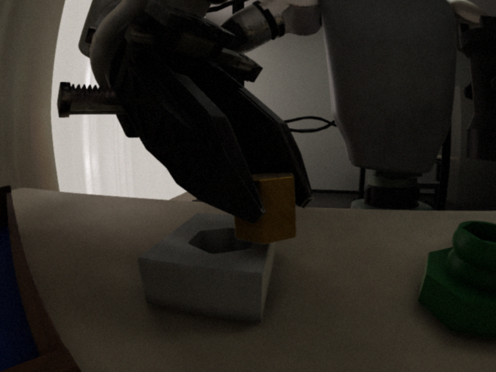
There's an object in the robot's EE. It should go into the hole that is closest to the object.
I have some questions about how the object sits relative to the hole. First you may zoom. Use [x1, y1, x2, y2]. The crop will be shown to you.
[180, 100, 430, 350]
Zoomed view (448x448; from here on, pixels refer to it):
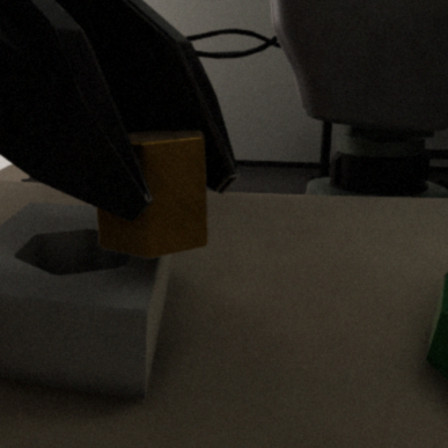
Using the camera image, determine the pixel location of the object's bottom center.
[155, 239]
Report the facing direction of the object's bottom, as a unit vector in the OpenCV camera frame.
[0.07, 0.99, 0.12]
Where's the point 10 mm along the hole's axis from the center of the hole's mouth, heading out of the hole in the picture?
[74, 202]
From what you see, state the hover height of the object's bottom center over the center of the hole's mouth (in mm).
3
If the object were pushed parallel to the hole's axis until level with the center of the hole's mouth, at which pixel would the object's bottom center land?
[155, 255]
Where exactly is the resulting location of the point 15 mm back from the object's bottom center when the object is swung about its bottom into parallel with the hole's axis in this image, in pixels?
[157, 162]
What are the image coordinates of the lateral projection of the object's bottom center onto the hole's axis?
[75, 233]
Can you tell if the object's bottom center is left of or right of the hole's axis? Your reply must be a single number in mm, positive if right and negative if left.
16
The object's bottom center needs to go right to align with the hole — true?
No
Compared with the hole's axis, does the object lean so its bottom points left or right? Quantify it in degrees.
3.7° right
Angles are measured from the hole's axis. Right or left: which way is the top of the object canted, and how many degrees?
Left, 3.7 degrees
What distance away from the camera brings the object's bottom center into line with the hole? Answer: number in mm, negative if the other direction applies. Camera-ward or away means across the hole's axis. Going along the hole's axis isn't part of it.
3
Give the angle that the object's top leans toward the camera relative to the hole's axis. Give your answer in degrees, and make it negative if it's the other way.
-3.2
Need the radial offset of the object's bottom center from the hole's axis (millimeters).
16
